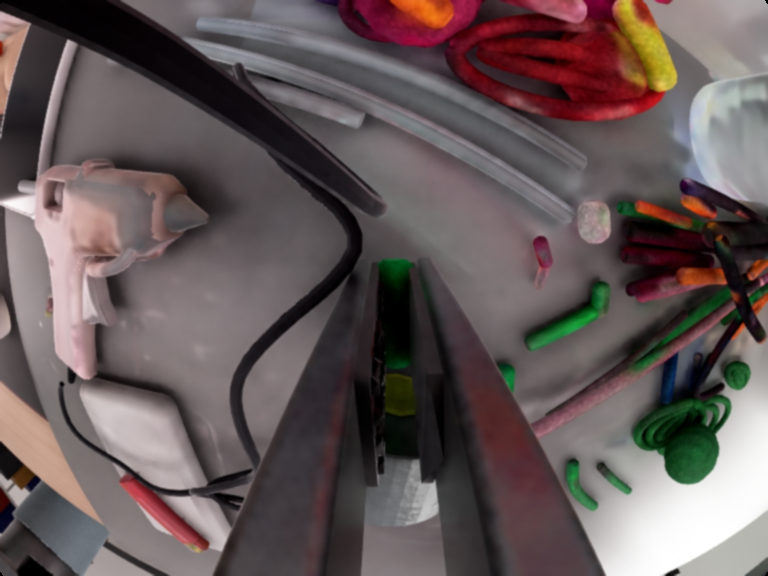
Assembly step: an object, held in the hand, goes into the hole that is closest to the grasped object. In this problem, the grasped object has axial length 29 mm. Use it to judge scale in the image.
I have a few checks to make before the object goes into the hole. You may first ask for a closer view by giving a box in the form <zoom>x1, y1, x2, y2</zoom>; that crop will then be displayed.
<zoom>280, 210, 530, 460</zoom>
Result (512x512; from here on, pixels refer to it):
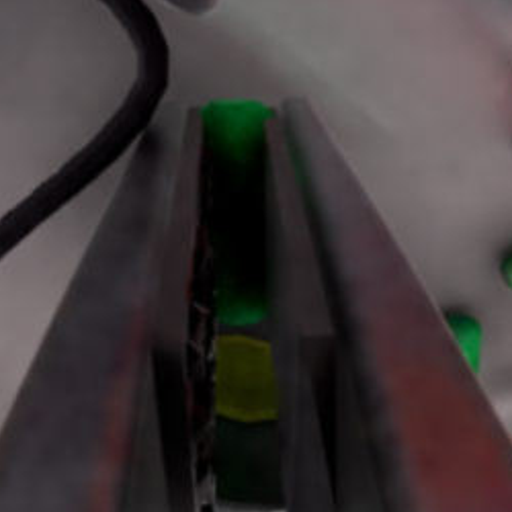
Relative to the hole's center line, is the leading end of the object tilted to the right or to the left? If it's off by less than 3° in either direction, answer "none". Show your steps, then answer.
Leading end at (239, 316)
20 mm back along its center line: (235, 169)
If it were straight, that would be at (261, 175)
The difference has a component of 27.6 px to the left
At about 8.02 px/mm, that's 27.6 / 8.02 = 3.4 mm
Its rear end leans asin(3.4 / 20) = 10° that way, so its leading end points to the right
So: Right
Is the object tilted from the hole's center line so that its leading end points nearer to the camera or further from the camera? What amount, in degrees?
Nearer, 6°
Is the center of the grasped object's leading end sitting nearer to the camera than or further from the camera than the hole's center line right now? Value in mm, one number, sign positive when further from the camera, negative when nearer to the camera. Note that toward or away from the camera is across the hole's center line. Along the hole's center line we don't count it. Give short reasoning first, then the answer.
Leading end at (239, 316), hole at (242, 374)
Gap along the axis ≈ 7.8 mm
Pushed straight in, it lands at (231, 363)
Its miss has a component of 8.8 px further from the camera
Scale that way ≈ 4.01 px/mm
Offset = 8.8 / 4.01 = 2.2 mm
So: 2.2
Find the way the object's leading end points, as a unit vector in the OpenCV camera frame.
[0.03, 0.98, 0.17]
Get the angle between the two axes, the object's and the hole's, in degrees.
11°
